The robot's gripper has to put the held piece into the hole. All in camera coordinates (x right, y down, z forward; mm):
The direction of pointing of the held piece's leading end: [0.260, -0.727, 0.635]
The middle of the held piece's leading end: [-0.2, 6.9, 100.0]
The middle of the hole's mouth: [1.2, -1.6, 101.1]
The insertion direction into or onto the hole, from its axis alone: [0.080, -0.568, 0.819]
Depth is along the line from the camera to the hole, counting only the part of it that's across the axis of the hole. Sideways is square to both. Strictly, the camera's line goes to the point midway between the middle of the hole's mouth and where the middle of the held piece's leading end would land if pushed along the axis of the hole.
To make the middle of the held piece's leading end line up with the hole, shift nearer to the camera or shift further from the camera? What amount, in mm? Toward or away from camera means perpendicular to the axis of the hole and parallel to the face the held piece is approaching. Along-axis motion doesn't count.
6.4 mm nearer

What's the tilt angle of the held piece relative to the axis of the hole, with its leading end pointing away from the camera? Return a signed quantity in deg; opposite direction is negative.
-15

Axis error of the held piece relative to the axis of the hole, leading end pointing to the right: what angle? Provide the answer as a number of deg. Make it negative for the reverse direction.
+9
